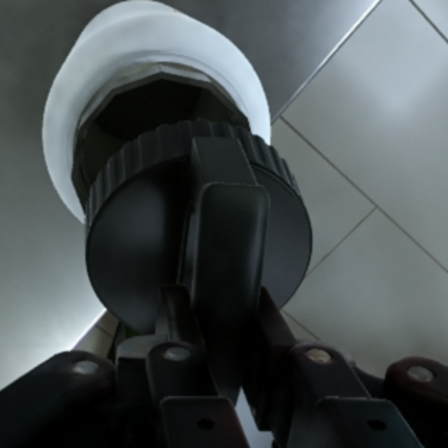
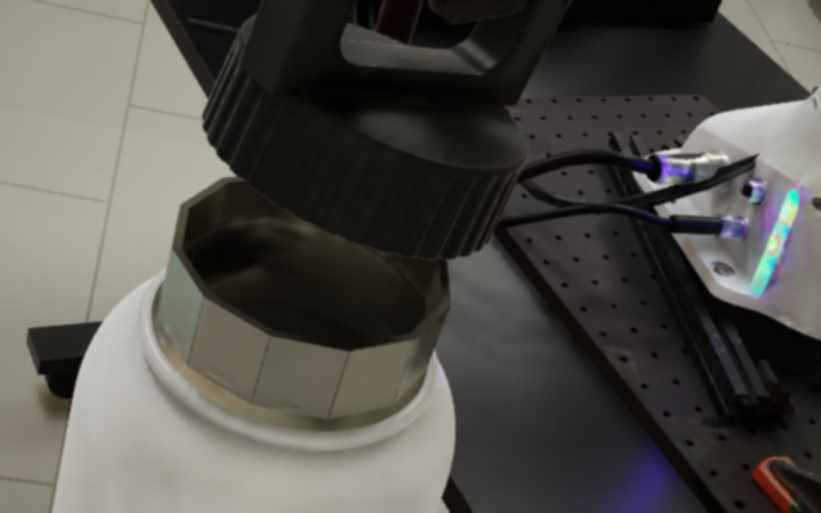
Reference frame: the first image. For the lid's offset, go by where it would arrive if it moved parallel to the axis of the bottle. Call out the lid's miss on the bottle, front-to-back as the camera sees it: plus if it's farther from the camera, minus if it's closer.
+14 mm

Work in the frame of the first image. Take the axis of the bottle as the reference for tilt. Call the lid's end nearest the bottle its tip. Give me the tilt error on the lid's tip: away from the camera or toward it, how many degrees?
Toward the camera, 11°

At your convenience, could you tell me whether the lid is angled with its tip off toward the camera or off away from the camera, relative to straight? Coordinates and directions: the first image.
Toward

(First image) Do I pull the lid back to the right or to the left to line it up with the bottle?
left

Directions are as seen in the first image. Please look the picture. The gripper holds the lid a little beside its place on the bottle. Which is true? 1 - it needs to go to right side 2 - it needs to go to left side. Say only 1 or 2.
2

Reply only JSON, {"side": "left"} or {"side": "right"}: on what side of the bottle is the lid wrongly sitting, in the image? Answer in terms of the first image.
{"side": "right"}

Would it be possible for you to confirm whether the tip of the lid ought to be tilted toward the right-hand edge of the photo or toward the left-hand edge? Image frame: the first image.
It ought to be tilted toward the left-hand edge.

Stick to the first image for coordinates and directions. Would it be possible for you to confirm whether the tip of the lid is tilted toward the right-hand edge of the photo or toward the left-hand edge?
It is tilted toward the right-hand edge.

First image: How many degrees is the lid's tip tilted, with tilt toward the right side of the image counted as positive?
3°
